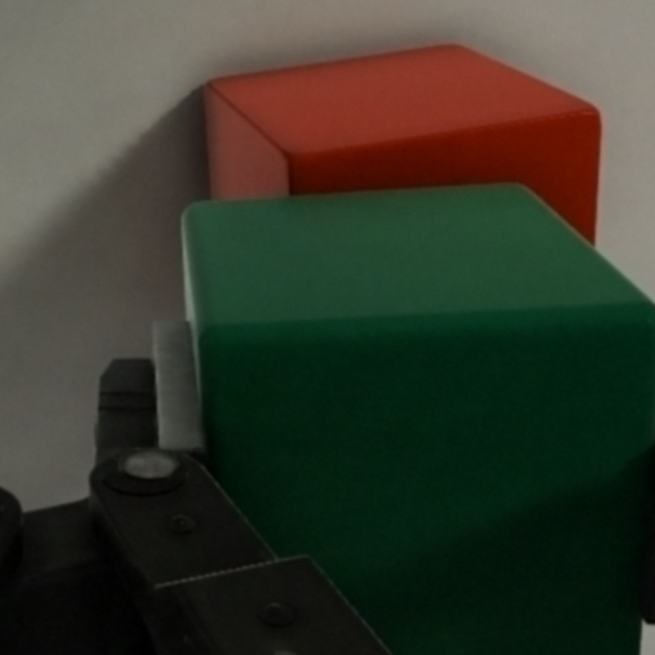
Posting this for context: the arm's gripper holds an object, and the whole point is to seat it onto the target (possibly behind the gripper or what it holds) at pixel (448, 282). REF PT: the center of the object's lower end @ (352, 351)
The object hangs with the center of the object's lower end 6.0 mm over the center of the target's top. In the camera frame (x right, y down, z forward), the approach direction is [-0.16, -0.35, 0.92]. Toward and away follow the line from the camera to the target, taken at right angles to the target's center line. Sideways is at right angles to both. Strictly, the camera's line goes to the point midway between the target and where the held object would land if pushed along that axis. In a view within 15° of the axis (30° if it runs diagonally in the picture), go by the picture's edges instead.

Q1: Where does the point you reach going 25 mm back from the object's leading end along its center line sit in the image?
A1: (384, 427)
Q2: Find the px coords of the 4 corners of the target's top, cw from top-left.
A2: (287, 155), (606, 107), (589, 394), (300, 445)
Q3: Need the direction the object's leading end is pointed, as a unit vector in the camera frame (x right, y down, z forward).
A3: [0.05, -0.31, 0.95]
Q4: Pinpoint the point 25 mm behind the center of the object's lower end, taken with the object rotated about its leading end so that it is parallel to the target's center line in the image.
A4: (421, 434)
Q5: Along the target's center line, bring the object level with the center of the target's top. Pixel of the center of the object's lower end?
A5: (338, 333)
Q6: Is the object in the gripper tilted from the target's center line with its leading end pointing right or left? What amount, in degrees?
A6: 6° right
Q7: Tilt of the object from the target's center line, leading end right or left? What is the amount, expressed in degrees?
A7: 6° right
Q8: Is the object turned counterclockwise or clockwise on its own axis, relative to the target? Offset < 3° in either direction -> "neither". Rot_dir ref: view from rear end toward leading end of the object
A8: neither
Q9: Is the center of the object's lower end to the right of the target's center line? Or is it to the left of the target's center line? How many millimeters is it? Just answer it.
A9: 17.5 mm left
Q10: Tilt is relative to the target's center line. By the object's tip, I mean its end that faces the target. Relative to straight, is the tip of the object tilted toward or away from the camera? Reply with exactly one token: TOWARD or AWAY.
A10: AWAY
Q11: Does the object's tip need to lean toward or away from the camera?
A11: It needs to lean toward the camera.
